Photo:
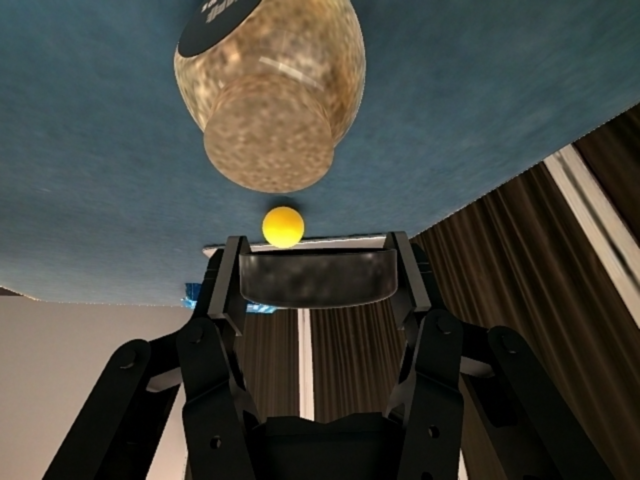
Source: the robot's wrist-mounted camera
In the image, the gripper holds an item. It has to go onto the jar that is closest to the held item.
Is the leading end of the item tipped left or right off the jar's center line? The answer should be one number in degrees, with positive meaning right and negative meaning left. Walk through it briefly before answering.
Leading end at (318, 250)
10 mm back along its center line: (318, 273)
If it were straight, that would be at (319, 272)
The difference has a component of 0.4 px right
At about 2.36 px/mm, that's 0.4 / 2.36 = 0.2 mm
Its tail end leans asin(0.2 / 10) = 1° that way, so its leading end points left
Answer: -1
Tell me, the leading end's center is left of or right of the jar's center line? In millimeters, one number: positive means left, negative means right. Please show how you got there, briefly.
Leading end at (318, 250), jar at (271, 155)
Gap along the axis ≈ 38.4 mm
Pushed straight on, it lands at (314, 179)
Its miss has a component of 42.3 px right
Scale that way ≈ 2.16 px/mm
Offset = 42.3 / 2.16 = 19.6 mm
Answer: -19.6
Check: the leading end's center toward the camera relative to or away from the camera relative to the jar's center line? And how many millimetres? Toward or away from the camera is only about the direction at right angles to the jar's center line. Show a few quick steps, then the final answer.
Leading end at (318, 250), jar at (271, 155)
Gap along the axis ≈ 38.4 mm
Pushed straight on, it lands at (314, 179)
Its miss has a component of 23.0 px away from the camera
Scale that way ≈ 1.48 px/mm
Offset = 23.0 / 1.48 = 15.5 mm
Answer: 15.5 mm away
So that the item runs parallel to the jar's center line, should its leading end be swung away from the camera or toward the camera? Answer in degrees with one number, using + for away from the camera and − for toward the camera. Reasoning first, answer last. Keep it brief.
If it were straight, the item would be seen about 67° from end-on
It's seen about 92° from end-on
Its tail end leans 92 - 67 = 25° away from the camera, so its leading end points toward the camera
Answer: +25
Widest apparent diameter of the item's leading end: 157 px
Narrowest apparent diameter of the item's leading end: 7 px
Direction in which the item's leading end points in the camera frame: [-0.03, -1.00, 0.00]
